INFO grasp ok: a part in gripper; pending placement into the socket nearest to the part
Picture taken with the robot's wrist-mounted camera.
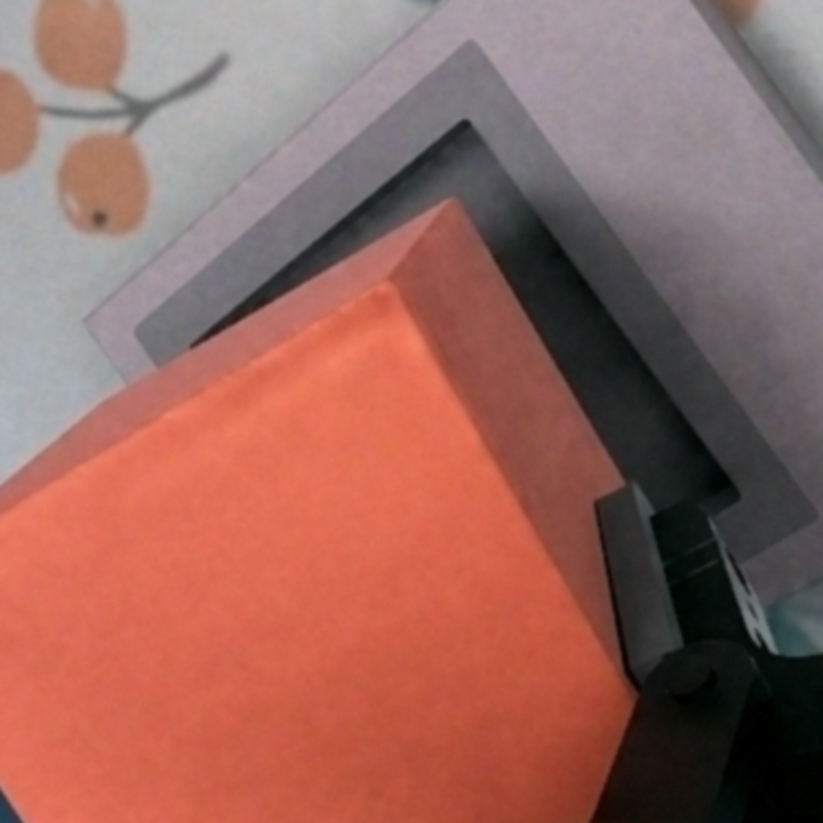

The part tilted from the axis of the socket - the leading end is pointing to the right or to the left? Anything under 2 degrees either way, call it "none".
left
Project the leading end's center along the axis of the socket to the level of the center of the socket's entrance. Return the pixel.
[435, 458]
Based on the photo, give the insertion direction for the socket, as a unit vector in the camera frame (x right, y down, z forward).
[0.33, -0.25, 0.91]
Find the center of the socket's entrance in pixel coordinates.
[442, 423]
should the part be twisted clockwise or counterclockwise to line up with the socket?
counterclockwise
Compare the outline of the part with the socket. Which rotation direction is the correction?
Counterclockwise
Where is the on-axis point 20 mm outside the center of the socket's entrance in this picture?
[398, 461]
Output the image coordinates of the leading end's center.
[387, 503]
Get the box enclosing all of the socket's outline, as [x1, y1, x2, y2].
[178, 115, 746, 688]
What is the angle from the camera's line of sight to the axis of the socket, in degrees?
27.0 degrees
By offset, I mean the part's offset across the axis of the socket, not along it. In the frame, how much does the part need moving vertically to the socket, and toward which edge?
6.5 mm, toward the top edge
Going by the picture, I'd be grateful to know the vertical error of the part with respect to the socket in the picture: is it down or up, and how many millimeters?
Down, 6.5 mm
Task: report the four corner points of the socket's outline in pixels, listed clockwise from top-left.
[178, 353], [466, 115], [746, 501], [423, 688]
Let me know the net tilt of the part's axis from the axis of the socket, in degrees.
14.3 degrees
